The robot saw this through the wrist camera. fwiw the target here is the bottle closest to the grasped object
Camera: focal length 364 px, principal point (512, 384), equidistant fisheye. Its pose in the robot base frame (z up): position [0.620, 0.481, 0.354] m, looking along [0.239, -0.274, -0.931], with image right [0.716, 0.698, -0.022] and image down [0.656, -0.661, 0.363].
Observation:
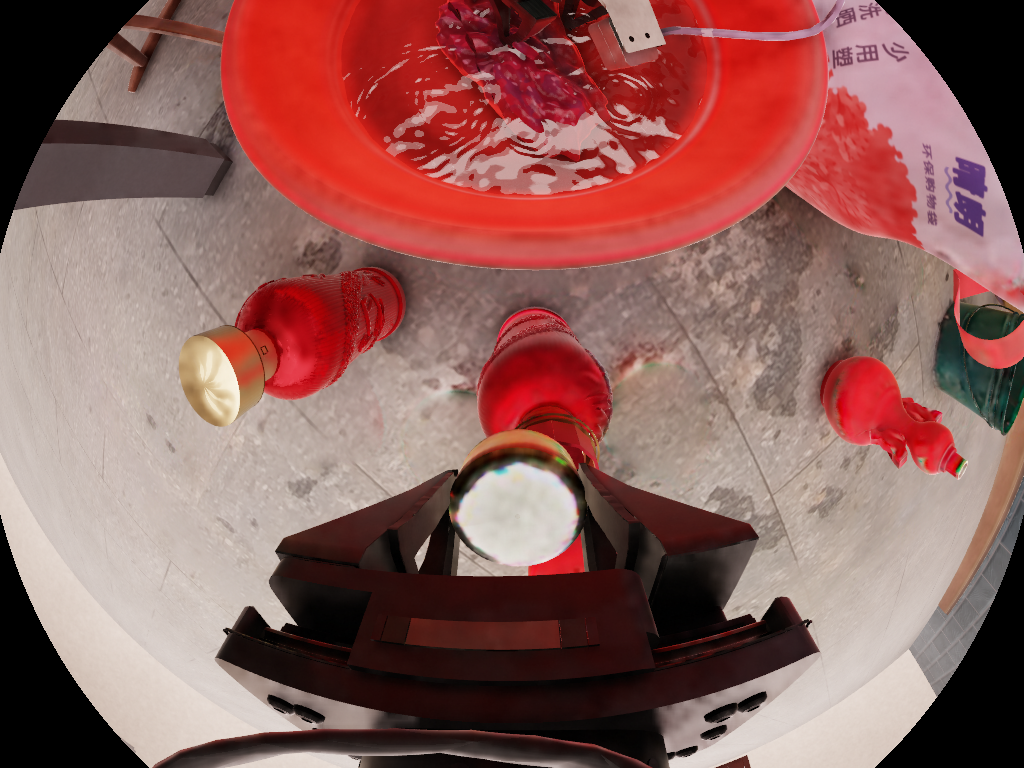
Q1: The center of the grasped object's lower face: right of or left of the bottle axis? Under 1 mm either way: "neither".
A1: Left
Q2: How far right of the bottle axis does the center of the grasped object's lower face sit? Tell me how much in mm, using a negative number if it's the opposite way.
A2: -14.4
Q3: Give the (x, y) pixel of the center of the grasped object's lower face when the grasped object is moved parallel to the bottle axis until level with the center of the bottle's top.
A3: (518, 468)
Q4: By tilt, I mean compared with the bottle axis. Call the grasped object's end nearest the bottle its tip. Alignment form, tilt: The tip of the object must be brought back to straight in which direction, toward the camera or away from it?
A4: The tip must be brought back 12° toward the camera.
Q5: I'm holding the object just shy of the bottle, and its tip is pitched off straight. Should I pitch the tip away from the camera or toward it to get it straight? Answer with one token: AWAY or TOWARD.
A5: TOWARD
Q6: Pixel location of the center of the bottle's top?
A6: (554, 481)
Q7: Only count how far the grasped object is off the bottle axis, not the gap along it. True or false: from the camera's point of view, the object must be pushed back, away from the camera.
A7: True
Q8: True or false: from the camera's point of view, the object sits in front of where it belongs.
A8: True
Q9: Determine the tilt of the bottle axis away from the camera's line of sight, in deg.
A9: 37°
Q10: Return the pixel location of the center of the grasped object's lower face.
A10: (518, 484)
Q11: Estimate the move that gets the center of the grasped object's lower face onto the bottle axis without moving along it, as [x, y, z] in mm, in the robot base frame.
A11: [15.3, 5.8, 0.0]
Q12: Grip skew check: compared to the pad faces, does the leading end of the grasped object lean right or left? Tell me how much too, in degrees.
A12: 0°
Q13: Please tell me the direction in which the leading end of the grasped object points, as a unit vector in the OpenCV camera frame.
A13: [0.02, -0.17, 0.99]
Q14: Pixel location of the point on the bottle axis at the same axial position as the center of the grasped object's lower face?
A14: (556, 497)
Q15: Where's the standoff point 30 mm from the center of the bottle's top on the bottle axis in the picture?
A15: (560, 531)
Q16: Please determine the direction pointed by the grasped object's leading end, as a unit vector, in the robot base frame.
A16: [0.14, -0.14, -0.98]
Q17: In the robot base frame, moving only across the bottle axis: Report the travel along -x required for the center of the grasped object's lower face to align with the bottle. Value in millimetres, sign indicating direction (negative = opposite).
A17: -15.3
